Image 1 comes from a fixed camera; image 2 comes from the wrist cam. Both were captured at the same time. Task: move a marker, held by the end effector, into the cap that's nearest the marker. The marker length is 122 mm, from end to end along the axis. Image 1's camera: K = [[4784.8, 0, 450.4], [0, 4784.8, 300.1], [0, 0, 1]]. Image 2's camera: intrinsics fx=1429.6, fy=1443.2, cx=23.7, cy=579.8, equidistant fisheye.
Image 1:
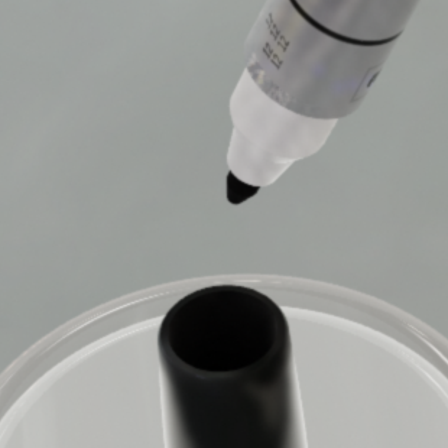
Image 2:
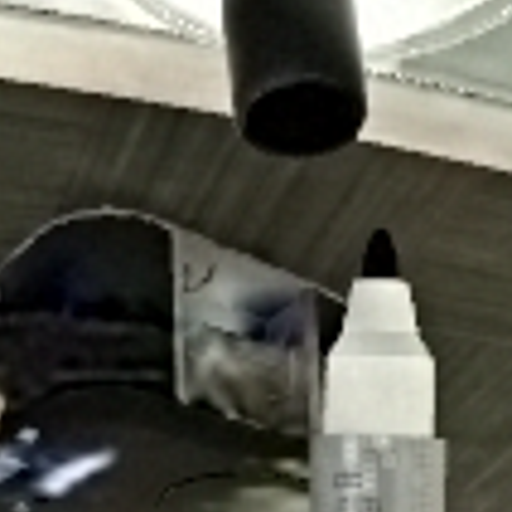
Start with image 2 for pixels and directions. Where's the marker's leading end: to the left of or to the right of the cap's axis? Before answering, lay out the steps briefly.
Leading end at (380, 228), cap at (301, 119)
Gap along the axis ≈ 13.9 mm
Pushed straight in, it lands at (368, 134)
Its miss has a component of 64.8 px to the right
Scale that way ≈ 8.24 px/mm
Offset = 64.8 / 8.24 = 7.9 mm
Final answer: Right
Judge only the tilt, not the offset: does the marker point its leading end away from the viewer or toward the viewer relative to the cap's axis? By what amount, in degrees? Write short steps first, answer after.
If it were straight, the marker would be seen about 56° from end-on
It's seen about 80° from end-on
Its back end leans 80 - 56 = 24° away from the viewer, so its leading end points toward the viewer
Final answer: 24° toward
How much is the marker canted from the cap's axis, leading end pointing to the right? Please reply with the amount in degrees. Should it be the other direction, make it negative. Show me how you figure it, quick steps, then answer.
Leading end at (380, 228)
30 mm back along its center line: (377, 488)
If it were straight, that would be at (405, 463)
The difference has a component of 28.0 px to the left
At about 8.9 px/mm, that's 28.0 / 8.9 = 3.1 mm
Its back end leans asin(3.1 / 30) = 6° that way, so its leading end points to the right
Final answer: 6
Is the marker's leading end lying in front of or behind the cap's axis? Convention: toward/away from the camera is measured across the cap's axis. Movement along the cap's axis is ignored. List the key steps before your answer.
Image 2: leading end at (380, 228), cap at (301, 119)
Image 1: leading end at (233, 200), cap at (222, 331)
Let g be the gap along the axis, d the offset away from image 2's camera, and s the offset to the right in image 2
s ≈ 7.9 mm
In image 2 it looks 13.3 mm out along the axis: 0.78 g + 0.62 d - 0.02 s = 13.3
In image 1 it looks 3.0 mm across the axis (right is positive): 0.99 d - 0.14 s = 3.0
Solving: g = 14.0 mm, d = 4.1 mm
Final answer: Behind
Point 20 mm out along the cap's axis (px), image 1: (209, 218)
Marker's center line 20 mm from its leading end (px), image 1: (292, 92)
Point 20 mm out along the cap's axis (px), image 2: (315, 259)
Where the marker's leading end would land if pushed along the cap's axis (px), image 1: (241, 278)
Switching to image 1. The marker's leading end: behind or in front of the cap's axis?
Behind
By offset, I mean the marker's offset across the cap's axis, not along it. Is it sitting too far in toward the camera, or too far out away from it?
Too far out away from it
